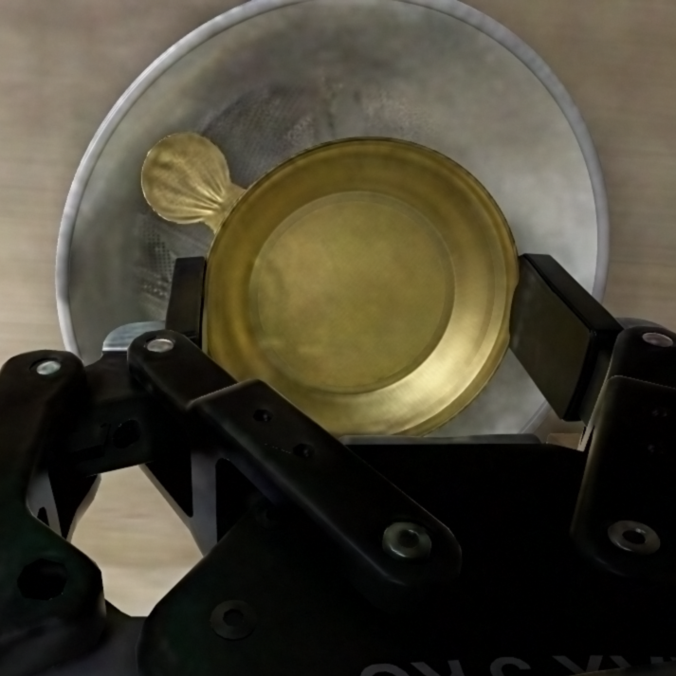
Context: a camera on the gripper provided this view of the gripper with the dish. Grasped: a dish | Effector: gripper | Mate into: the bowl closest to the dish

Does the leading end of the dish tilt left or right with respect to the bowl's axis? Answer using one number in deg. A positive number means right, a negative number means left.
4.1
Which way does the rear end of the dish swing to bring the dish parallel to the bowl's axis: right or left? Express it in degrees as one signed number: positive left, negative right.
-4.1
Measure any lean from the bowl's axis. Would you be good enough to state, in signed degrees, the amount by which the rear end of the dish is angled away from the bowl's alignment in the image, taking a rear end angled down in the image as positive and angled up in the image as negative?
-3.8°
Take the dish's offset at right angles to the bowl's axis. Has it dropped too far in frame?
No
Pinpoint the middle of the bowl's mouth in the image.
(340, 297)
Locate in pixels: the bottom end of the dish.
(350, 296)
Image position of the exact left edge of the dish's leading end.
(237, 297)
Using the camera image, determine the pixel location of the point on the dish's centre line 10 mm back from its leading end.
(358, 305)
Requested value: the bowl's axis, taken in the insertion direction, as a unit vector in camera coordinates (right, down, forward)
[-0.07, -0.35, 0.93]
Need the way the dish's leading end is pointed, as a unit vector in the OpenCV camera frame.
[0.00, -0.29, 0.96]
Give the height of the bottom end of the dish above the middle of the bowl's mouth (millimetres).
6
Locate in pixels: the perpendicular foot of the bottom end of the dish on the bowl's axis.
(345, 303)
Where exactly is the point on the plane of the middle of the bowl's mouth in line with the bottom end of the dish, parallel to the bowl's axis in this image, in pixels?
(345, 291)
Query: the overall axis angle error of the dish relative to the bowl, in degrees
5.5
